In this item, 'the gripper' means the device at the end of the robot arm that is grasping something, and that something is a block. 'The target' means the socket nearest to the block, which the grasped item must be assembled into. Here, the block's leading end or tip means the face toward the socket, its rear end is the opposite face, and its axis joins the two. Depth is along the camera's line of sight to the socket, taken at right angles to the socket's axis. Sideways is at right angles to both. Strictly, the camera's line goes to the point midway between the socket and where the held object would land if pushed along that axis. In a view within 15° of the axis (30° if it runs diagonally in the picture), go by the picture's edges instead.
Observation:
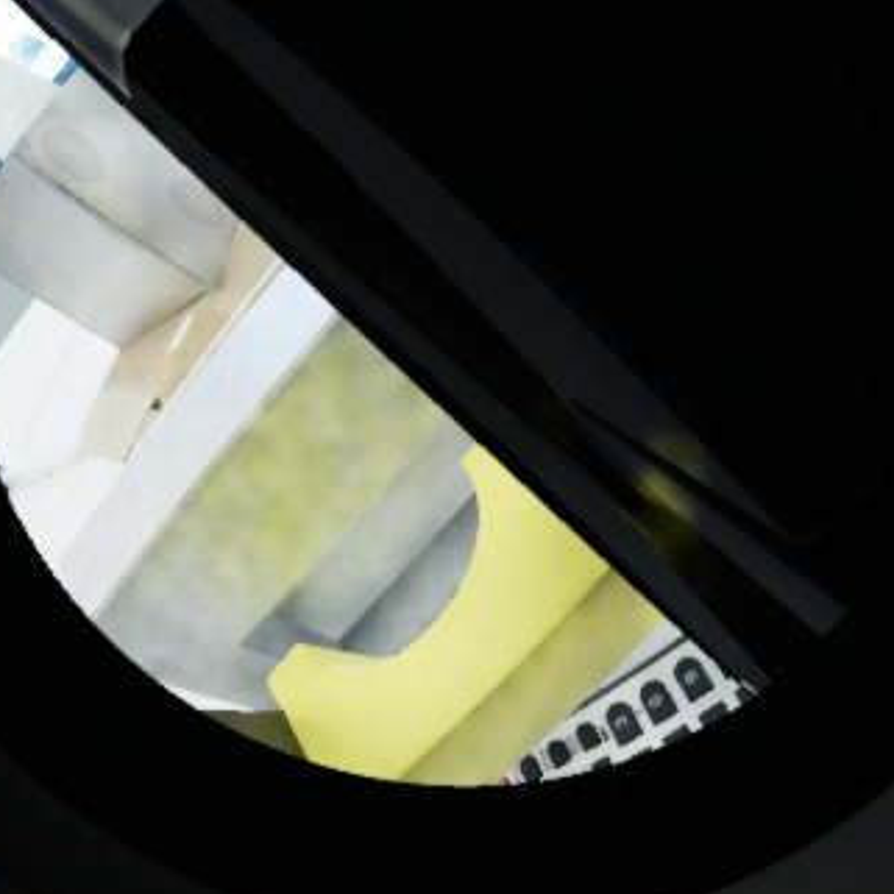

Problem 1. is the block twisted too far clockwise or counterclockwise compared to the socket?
counterclockwise

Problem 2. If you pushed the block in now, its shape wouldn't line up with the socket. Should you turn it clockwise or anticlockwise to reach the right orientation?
Turn it clockwise.

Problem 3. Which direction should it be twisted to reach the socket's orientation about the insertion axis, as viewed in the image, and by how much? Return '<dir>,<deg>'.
clockwise,4

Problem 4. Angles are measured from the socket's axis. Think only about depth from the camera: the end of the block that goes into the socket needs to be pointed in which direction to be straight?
Away from the camera

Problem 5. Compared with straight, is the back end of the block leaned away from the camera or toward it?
Away from the camera

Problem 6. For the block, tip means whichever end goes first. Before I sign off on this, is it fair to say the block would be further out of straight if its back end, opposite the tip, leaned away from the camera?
Yes
